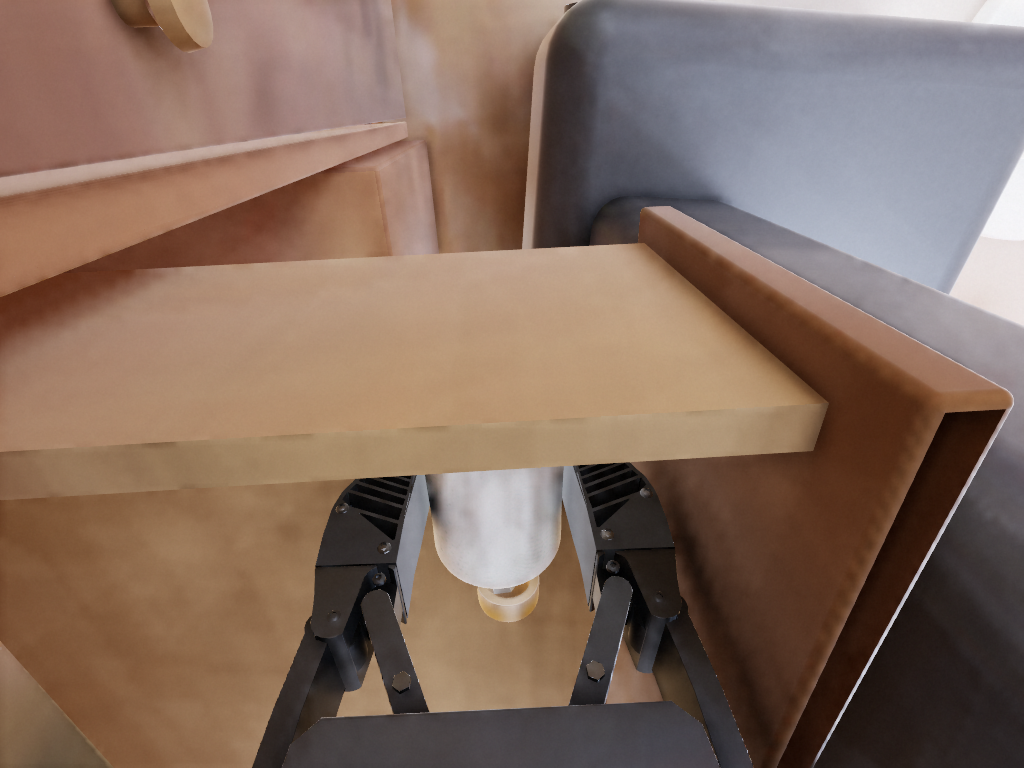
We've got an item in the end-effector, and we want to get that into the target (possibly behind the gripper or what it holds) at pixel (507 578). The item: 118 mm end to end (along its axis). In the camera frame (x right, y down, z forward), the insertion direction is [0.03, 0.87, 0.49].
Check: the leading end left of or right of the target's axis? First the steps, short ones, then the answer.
Leading end at (500, 576), target at (507, 578)
Gap along the axis ≈ 1.4 mm
Pushed straight in, it lands at (500, 578)
Its miss has a component of 7.3 px left
Scale that way ≈ 2.33 px/mm
Offset = 7.3 / 2.33 = 3.1 mm
Final answer: Left

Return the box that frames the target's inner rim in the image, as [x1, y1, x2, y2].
[485, 559, 530, 597]

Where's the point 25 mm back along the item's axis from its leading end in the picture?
(498, 534)

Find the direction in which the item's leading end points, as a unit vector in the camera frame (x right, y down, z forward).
[0.02, 0.87, 0.50]

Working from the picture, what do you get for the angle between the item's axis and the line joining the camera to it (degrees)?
39

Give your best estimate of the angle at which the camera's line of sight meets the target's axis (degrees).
39

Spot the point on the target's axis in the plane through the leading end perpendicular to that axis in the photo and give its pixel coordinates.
(507, 576)

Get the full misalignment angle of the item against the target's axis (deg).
0
